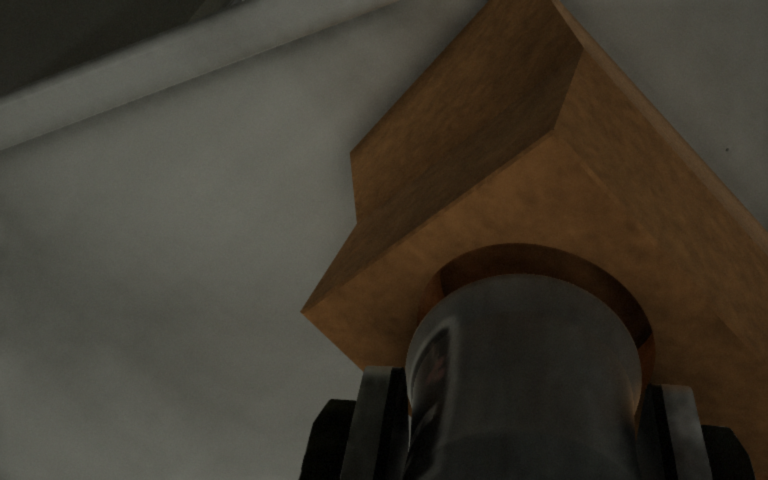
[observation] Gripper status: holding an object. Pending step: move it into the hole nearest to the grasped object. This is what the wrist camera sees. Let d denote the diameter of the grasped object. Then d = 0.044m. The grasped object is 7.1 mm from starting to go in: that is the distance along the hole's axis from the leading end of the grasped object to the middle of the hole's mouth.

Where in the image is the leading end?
[520, 374]

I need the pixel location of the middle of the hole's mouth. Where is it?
[531, 342]

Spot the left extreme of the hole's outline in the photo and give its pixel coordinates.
[418, 308]

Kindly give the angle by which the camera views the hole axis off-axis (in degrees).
41°

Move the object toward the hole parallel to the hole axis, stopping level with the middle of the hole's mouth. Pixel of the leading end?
[528, 351]

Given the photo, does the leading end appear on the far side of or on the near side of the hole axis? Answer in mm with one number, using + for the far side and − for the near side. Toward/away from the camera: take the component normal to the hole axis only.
+2

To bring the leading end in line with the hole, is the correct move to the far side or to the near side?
Near side

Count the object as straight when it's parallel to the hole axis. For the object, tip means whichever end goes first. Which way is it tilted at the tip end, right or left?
left

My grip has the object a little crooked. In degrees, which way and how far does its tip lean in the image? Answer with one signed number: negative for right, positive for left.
9°

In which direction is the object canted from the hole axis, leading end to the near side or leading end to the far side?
Far side

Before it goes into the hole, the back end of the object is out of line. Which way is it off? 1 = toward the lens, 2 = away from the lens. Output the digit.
1
